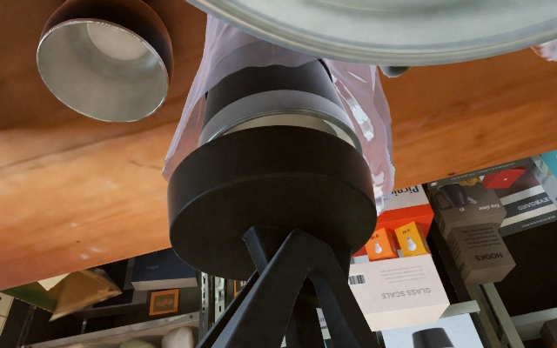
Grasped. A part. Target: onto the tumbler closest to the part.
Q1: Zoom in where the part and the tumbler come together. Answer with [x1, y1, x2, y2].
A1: [60, 0, 390, 330]
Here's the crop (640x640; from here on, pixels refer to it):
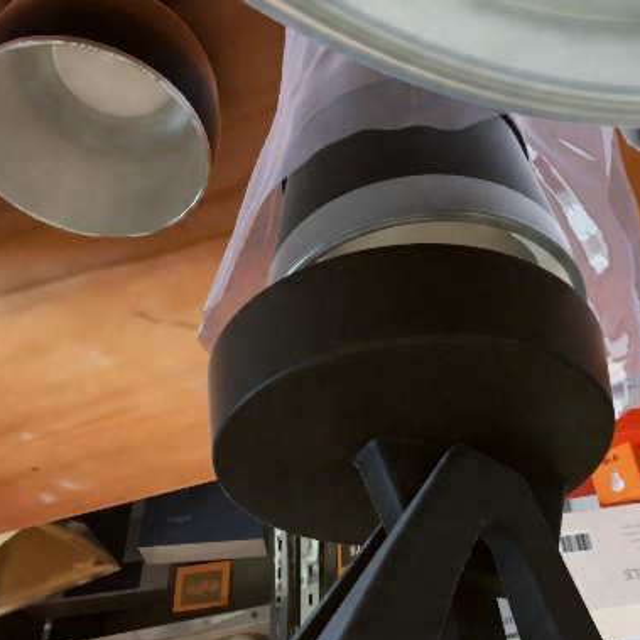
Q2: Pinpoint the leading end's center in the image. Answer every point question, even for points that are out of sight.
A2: (409, 385)
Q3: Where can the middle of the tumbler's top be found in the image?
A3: (427, 338)
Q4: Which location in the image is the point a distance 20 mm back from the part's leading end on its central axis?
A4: (419, 478)
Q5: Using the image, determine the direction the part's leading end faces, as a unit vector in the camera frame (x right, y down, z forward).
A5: [-0.10, -0.77, 0.63]
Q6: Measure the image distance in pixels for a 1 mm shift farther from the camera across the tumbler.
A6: 2.9
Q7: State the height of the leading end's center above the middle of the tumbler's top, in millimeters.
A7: 16.8 mm
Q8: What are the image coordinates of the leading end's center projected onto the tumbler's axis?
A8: (436, 403)
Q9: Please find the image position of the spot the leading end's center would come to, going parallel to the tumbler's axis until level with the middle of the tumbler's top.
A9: (402, 319)
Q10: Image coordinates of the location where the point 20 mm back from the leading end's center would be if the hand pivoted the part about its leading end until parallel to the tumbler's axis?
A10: (419, 478)
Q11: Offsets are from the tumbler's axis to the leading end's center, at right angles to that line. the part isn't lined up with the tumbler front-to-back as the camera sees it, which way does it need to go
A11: back, away from the camera
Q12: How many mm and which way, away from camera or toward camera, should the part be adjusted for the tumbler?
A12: 7.4 mm away from the camera.
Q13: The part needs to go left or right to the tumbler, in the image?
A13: Right
